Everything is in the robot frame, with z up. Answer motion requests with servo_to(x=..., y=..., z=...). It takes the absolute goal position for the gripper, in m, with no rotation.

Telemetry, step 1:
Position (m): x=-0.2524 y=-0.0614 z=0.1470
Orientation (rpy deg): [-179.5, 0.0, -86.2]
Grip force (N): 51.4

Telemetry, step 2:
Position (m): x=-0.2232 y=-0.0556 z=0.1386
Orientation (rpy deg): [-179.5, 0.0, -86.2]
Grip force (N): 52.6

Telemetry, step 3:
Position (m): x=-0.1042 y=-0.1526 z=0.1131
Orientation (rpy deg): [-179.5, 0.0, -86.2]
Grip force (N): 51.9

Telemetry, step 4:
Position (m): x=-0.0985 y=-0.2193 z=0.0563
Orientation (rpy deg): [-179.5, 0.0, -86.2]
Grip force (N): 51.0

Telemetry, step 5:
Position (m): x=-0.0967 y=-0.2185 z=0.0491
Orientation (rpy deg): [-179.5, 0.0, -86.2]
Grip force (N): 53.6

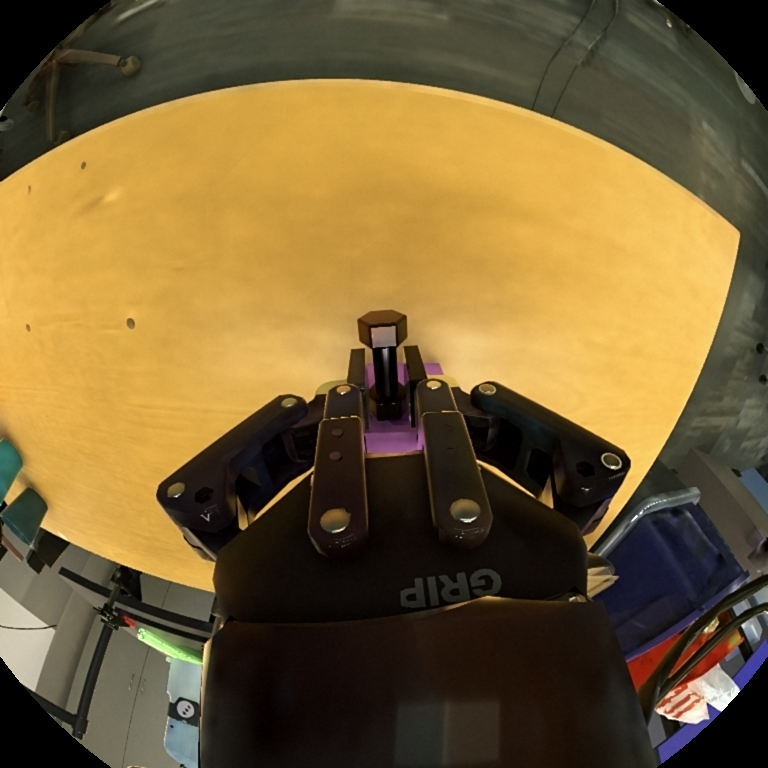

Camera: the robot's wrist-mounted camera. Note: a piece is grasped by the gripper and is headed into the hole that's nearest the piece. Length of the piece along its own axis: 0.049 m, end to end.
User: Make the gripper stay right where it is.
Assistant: servo_to(x=-0.0967, y=-0.2185, z=0.0491)

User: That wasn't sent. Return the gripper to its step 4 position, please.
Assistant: servo_to(x=-0.0985, y=-0.2193, z=0.0563)
